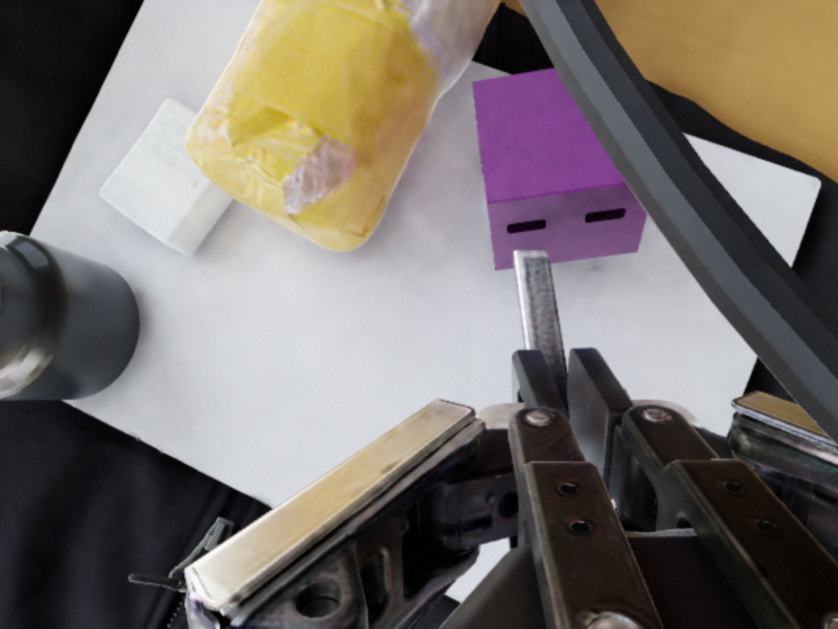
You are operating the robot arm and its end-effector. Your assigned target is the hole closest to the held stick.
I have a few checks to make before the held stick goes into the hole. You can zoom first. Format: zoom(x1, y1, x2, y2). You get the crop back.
zoom(450, 200, 660, 410)
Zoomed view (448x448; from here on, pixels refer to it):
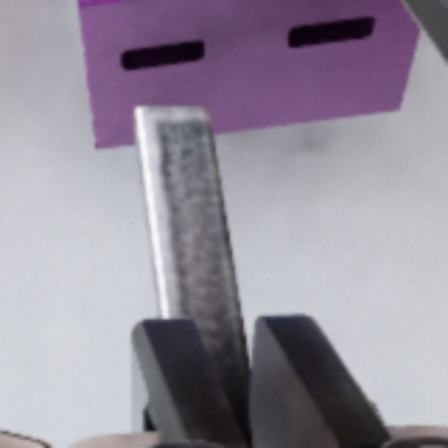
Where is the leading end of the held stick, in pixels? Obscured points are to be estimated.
(170, 110)
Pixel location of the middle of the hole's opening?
(162, 55)
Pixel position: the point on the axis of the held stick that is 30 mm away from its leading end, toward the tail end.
(198, 304)
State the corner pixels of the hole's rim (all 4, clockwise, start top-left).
(120, 51), (204, 39), (204, 60), (121, 71)
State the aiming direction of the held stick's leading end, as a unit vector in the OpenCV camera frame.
[-0.04, -0.89, 0.45]
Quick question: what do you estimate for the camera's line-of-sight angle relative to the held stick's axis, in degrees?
58°
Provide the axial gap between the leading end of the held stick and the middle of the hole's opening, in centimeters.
1.1 cm
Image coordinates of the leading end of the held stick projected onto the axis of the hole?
(172, 117)
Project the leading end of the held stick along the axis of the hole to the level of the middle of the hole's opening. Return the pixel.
(160, 47)
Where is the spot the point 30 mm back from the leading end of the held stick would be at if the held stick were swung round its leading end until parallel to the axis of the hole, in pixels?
(200, 303)
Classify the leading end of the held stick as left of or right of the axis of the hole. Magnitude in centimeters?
0.0 cm
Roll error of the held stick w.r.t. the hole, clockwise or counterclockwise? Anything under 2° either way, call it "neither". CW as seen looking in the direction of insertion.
clockwise
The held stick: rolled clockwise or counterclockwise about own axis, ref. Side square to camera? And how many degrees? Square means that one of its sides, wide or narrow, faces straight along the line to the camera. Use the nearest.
clockwise, 16°
